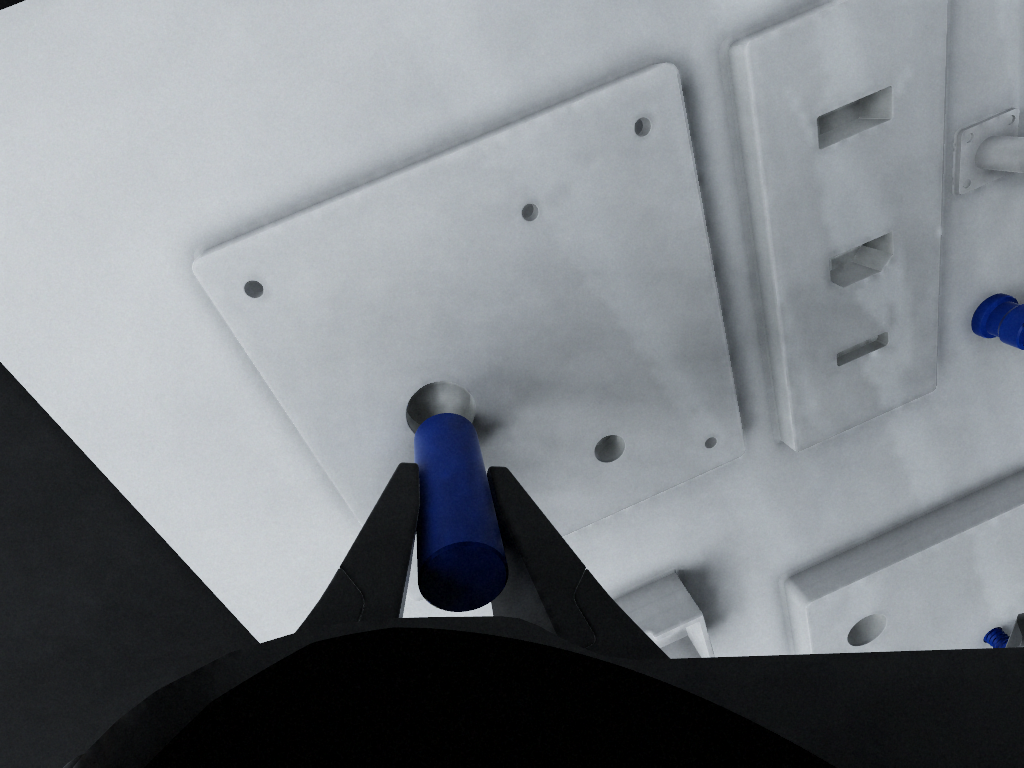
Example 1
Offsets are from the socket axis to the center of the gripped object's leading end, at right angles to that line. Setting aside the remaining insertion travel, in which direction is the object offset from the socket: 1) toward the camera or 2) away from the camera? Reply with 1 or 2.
2
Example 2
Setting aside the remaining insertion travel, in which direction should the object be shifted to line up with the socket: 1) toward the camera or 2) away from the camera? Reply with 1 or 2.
1
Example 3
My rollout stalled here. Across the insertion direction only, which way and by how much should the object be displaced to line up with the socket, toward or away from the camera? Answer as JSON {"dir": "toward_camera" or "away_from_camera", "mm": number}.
{"dir": "toward_camera", "mm": 6.7}
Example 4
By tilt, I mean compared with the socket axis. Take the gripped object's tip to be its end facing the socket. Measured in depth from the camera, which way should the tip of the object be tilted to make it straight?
Toward the camera
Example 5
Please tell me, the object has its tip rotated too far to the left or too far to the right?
Too far to the right.
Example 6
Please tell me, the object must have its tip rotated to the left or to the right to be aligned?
To the left.
